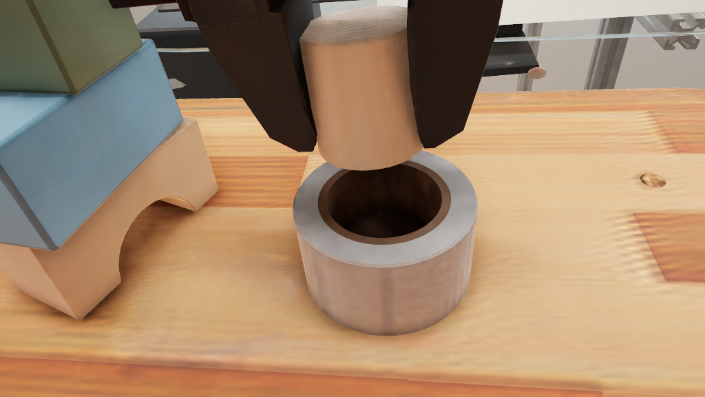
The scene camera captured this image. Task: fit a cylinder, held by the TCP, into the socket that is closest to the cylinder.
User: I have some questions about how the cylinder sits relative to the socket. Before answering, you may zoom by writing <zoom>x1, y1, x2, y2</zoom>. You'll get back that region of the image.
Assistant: <zoom>220, 0, 550, 330</zoom>
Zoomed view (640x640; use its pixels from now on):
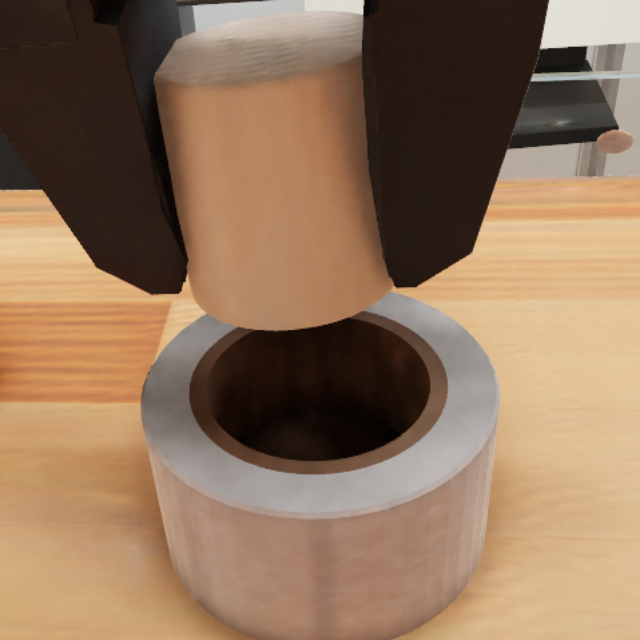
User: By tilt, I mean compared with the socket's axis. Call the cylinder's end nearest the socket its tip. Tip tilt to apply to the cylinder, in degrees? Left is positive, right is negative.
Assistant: +4°
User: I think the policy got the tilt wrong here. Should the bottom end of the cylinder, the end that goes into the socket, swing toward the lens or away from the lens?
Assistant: away
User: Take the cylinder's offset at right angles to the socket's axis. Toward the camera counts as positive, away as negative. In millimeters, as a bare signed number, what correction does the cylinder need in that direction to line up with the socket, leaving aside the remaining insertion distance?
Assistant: 8.4
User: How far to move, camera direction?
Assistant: 8.4 mm toward the camera.
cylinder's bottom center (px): (296, 276)
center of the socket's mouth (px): (316, 382)
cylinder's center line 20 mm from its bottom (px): (276, 132)
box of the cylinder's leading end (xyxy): [191, 228, 402, 333]
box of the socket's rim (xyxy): [206, 316, 430, 460]
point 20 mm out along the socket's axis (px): (310, 255)
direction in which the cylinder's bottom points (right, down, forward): [0.14, 0.81, 0.56]
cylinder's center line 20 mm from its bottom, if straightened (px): (287, 137)
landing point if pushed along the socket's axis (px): (300, 344)
